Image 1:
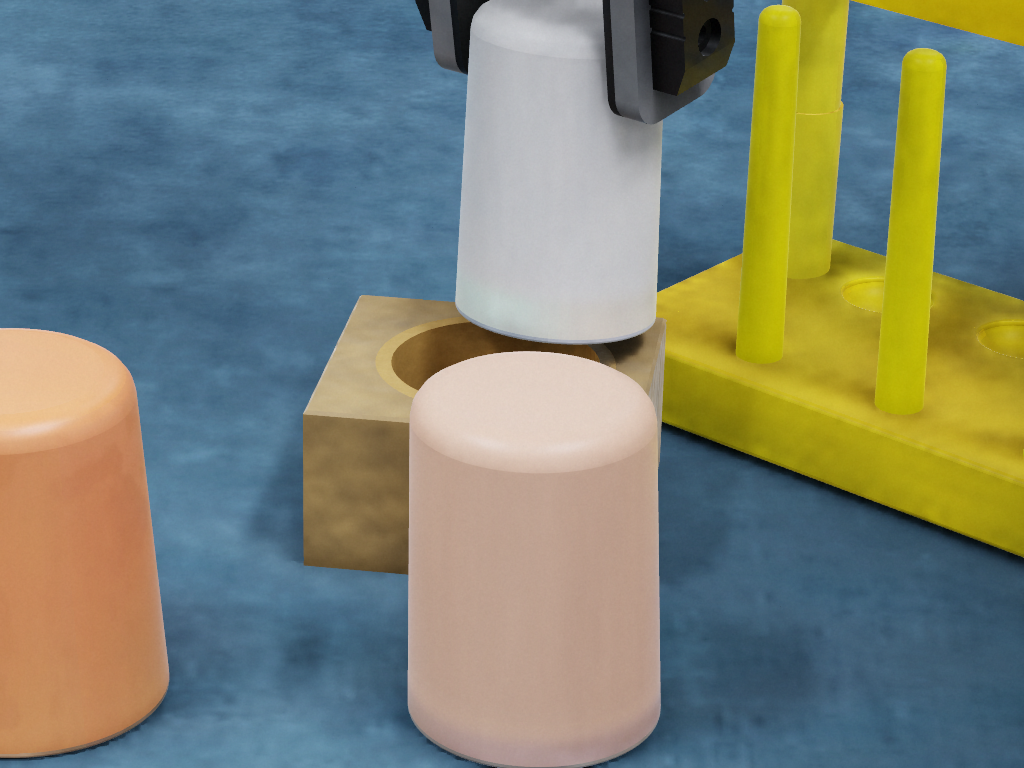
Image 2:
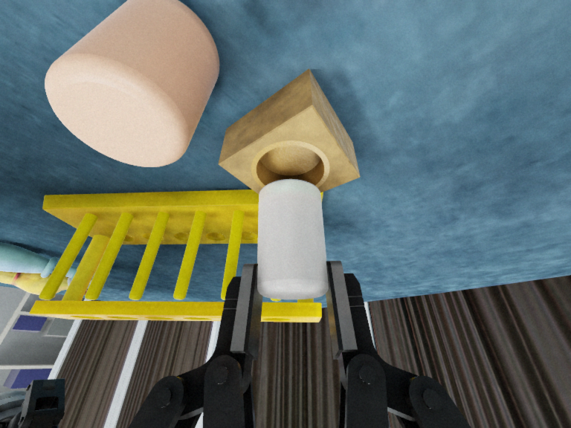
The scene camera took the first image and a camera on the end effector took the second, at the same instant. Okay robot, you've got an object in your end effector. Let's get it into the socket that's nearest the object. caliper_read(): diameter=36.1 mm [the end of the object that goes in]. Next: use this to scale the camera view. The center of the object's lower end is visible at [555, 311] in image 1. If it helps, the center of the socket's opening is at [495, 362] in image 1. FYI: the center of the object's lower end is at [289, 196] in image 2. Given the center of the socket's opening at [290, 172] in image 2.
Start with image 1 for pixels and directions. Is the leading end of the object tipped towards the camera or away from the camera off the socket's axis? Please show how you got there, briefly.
Leading end at [555, 311]
50 mm back along its center line: [577, 38]
If it were straight, that would be at [563, 44]
The difference has a component of 6.6 px away from the camera
At about 1.8 px/mm, that's 6.6 / 1.8 = 3.7 mm
Its tail end leans asin(3.7 / 50) = 4° that way, so its leading end points towards the camera
So: Towards
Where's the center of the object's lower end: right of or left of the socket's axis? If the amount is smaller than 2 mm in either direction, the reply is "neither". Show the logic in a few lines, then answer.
Leading end at [555, 311], socket at [495, 362]
Gap along the axis ≈ 5.5 mm
Pushed straight in, it lands at [554, 339]
Its miss has a component of 58.0 px right
Scale that way ≈ 5.62 px/mm
Offset = 58.0 / 5.62 = 10.3 mm
So: Right
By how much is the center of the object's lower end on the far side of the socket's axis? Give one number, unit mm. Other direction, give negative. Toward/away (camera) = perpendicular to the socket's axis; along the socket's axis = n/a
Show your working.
Image 1: leading end at [555, 311], socket at [495, 362]
Image 2: leading end at [289, 196], socket at [290, 172]
Let g be the gap along the axis, d the offset away from image 1's camera, and s the offset to the right in image 1
s ≈ 10.3 mm
In image 1 it looks 9.4 mm out along the axis: 0.91 g + 0.41 d = 9.4
In image 2 it looks -0.4 mm across the axis (right is positive): 0.67 d - 0.74 s = -0.4
Solving: g = 5.5 mm, d = 10.8 mm
So: 10.8
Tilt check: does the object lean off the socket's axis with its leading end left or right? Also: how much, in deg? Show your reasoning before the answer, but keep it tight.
Leading end at [555, 311]
50 mm back along its center line: [577, 38]
If it were straight, that would be at [563, 44]
The difference has a component of 13.7 px right
At about 5.79 px/mm, that's 13.7 / 5.79 = 2.4 mm
Its tail end leans asin(2.4 / 50) = 3° that way, so its leading end points left
So: Left, 3 degrees
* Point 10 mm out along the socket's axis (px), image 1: [497, 310]
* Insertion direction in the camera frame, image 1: [-0.02, 0.91, 0.41]
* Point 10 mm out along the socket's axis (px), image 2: [290, 186]
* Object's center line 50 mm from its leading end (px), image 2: [291, 285]
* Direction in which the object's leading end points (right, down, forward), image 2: [-0.01, -0.89, 0.46]
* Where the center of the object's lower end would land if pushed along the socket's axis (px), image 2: [289, 189]
